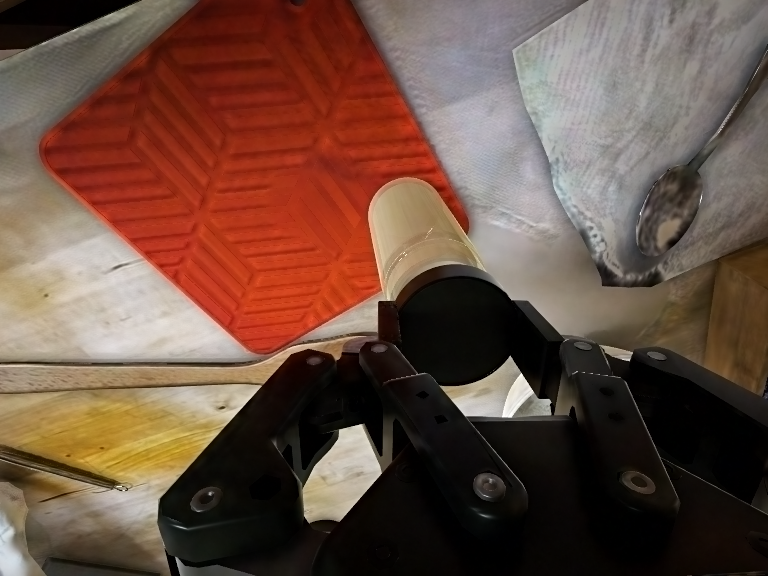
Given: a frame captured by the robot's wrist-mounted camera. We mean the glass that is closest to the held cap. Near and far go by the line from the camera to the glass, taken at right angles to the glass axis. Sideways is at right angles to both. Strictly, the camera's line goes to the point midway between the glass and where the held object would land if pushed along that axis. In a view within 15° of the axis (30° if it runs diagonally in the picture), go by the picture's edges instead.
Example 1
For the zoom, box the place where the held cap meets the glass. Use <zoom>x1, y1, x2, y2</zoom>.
<zoom>340, 190, 550, 400</zoom>
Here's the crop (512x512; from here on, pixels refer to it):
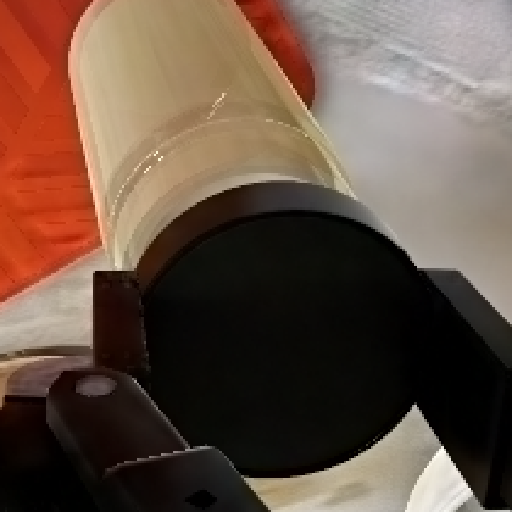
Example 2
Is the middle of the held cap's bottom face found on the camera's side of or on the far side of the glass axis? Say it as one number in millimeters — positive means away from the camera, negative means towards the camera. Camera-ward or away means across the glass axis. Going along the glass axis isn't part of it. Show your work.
Leading end at (269, 316), glass at (247, 271)
Gap along the axis ≈ 9.3 mm
Pushed straight on, it lands at (256, 285)
Its miss has a component of 16.9 px away from the camera
Scale that way ≈ 4.58 px/mm
Offset = 16.9 / 4.58 = 3.7 mm
So: 3.7
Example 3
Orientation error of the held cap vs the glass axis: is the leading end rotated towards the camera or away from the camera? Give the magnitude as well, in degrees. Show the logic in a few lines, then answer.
If it were straight, the held cap would be seen about 39° from end-on
It's seen about 31° from end-on
Its rear end leans 39 - 31 = 8° towards the camera, so its leading end points away from the camera
So: 8° away
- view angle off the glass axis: 36°
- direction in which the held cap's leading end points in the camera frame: [-0.03, -0.41, 0.91]
